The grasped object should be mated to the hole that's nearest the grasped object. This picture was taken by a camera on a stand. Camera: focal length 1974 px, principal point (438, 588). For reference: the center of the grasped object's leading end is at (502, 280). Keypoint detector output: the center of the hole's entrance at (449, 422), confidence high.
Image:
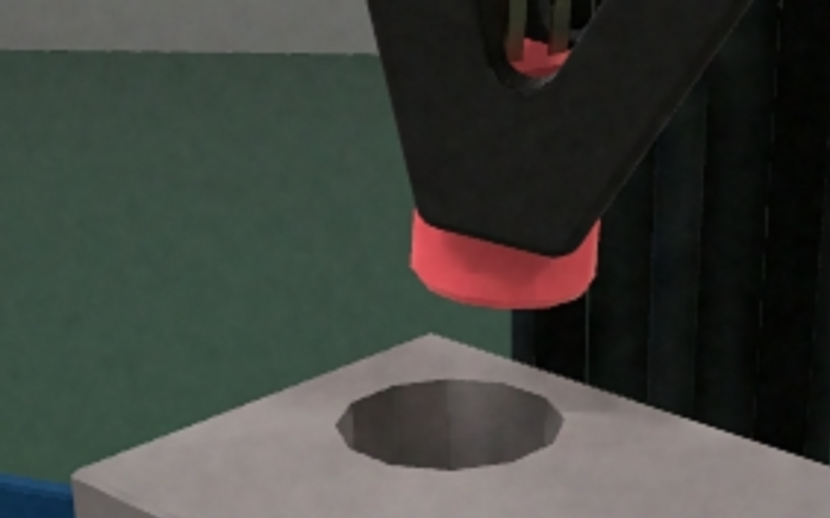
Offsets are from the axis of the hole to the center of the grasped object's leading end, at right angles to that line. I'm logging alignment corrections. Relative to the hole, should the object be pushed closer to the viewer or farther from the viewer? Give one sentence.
It should be pushed closer to the viewer.
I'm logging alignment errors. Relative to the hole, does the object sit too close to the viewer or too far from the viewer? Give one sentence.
It sits too far from the viewer.
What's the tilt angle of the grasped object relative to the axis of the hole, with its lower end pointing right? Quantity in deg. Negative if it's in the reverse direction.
-4
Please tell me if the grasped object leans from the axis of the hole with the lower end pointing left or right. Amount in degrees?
Left, 4°
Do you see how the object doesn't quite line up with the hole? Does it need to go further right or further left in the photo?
It needs to go further left.
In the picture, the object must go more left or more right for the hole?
More left
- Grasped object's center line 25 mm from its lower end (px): (521, 13)
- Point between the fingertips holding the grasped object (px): (514, 214)
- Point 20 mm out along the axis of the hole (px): (446, 221)
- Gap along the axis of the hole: 12 mm
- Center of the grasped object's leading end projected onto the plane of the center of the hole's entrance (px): (503, 400)
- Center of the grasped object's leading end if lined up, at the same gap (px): (447, 299)
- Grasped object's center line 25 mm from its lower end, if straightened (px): (501, 13)
